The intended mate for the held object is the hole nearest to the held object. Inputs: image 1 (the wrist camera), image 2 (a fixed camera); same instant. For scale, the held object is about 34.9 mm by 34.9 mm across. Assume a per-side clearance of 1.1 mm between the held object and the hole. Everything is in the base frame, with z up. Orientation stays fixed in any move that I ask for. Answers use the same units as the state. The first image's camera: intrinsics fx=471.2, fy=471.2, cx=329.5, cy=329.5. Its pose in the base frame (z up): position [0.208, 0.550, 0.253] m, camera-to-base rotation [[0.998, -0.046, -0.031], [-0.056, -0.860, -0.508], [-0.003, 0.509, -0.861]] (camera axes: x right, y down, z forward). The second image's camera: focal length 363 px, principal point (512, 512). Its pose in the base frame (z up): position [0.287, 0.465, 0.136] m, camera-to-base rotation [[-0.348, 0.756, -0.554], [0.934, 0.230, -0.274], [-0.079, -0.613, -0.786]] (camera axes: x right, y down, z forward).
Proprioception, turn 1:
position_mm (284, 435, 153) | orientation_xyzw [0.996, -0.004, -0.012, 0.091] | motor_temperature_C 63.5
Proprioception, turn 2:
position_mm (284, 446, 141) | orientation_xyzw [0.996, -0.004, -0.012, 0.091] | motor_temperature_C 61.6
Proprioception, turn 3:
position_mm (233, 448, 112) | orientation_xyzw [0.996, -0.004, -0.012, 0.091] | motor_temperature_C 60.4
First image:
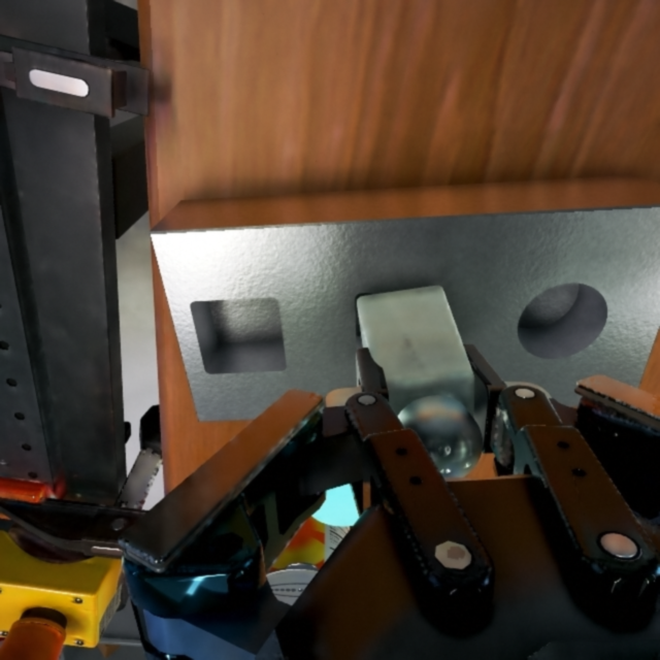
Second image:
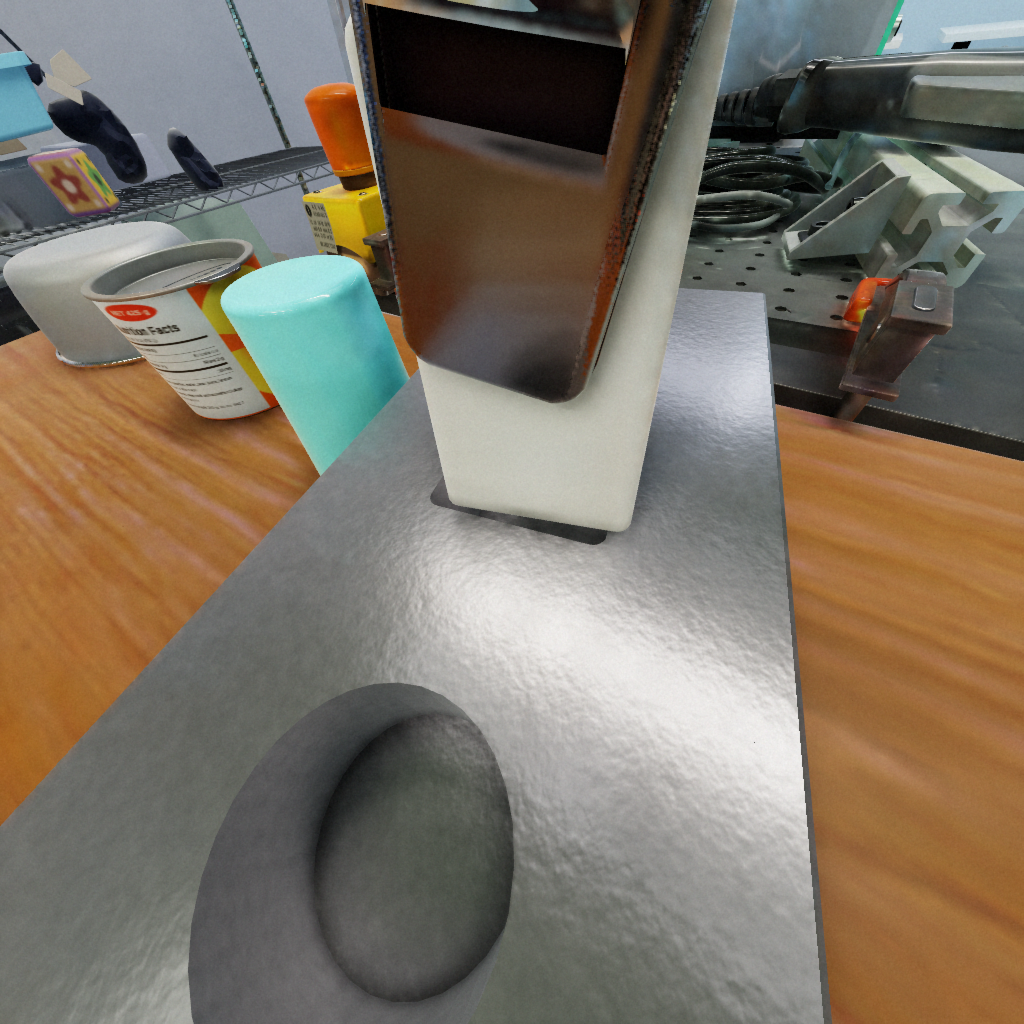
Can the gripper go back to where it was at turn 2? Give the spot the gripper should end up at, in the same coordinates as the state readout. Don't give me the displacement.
(284, 446, 141)
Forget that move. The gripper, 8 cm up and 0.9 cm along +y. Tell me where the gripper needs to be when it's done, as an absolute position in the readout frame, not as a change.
(233, 457, 192)
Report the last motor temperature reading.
60.4 C
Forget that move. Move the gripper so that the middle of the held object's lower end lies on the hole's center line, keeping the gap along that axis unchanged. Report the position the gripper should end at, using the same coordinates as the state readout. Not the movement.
(232, 445, 112)
